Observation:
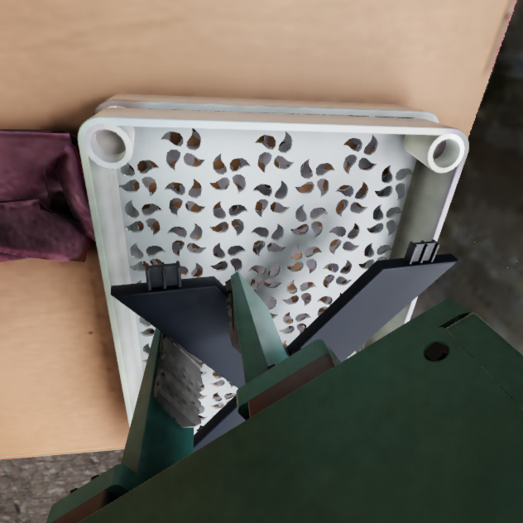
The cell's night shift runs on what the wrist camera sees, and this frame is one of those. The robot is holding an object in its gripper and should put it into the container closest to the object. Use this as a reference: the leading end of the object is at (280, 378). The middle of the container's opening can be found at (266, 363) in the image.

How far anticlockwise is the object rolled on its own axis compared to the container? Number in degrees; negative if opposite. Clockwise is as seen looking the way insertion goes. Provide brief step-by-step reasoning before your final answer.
Across its leading end, its midline runs from (133, 402) to (403, 358)
Matched to the container, that would run from (133, 402) to (403, 358)
So it's rolled about 0°
=> 0

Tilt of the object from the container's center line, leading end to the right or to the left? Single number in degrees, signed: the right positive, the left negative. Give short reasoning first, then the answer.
Leading end at (280, 378)
10 mm back along its center line: (285, 393)
If it were straight, that would be at (283, 393)
The difference has a component of 1.7 px to the right
At about 1.89 px/mm, that's 1.7 / 1.89 = 0.9 mm
Its rear end leans asin(0.9 / 10) = 5° that way, so its leading end points to the left
=> -5

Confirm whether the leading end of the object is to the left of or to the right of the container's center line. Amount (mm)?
6.0 mm right

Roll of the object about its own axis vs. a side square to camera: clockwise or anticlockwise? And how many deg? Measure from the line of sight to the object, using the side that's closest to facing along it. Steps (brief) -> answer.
Across its leading end, its midline runs from (133, 402) to (403, 358)
Square to the camera, that would run from (146, 428) to (409, 330)
So it's rolled about 18° clockwise
=> 18° clockwise

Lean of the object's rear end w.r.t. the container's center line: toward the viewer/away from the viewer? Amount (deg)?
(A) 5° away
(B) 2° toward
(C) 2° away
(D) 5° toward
A

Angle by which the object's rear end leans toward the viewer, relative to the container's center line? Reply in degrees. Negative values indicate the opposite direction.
-5

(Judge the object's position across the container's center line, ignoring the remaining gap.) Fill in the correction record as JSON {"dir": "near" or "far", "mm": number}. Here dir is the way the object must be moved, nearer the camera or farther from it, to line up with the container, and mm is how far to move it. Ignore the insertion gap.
{"dir": "far", "mm": 12.0}

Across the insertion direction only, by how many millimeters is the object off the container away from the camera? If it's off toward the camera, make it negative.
-12.0 mm

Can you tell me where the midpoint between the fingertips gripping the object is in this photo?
(212, 318)

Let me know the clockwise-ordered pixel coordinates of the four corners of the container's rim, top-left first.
(83, 123), (468, 135), (351, 476), (145, 499)

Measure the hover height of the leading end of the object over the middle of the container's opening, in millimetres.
23.5

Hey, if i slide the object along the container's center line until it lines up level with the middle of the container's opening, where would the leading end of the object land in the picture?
(272, 348)

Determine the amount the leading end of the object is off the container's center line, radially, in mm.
13.5
